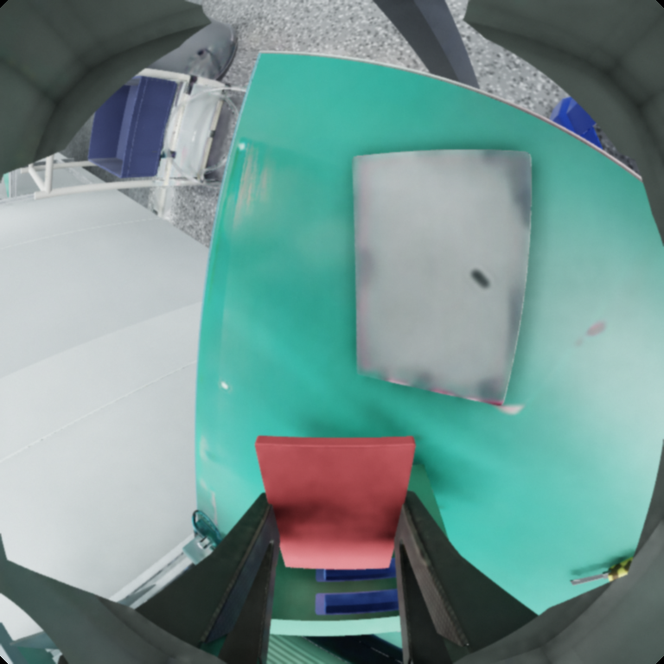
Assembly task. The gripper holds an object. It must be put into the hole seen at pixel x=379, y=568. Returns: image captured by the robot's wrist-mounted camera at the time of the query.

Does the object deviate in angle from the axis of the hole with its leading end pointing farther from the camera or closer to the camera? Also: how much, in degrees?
0°
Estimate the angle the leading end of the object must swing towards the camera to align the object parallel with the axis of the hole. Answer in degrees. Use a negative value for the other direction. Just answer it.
0
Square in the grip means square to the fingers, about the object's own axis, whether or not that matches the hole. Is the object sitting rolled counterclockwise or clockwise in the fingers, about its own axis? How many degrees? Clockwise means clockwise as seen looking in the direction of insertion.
1° clockwise
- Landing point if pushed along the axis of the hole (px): (337, 570)
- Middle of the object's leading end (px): (337, 565)
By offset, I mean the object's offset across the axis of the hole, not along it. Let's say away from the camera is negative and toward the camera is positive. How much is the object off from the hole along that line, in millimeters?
+2.1 mm
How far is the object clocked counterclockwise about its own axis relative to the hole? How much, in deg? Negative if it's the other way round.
-3
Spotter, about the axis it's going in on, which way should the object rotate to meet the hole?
Counterclockwise
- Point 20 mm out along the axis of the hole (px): (384, 545)
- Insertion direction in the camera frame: [0.02, 0.93, 0.37]
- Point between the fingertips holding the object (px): (337, 504)
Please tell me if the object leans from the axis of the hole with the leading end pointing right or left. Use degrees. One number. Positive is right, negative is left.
0
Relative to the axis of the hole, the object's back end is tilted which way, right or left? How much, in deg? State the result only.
0°
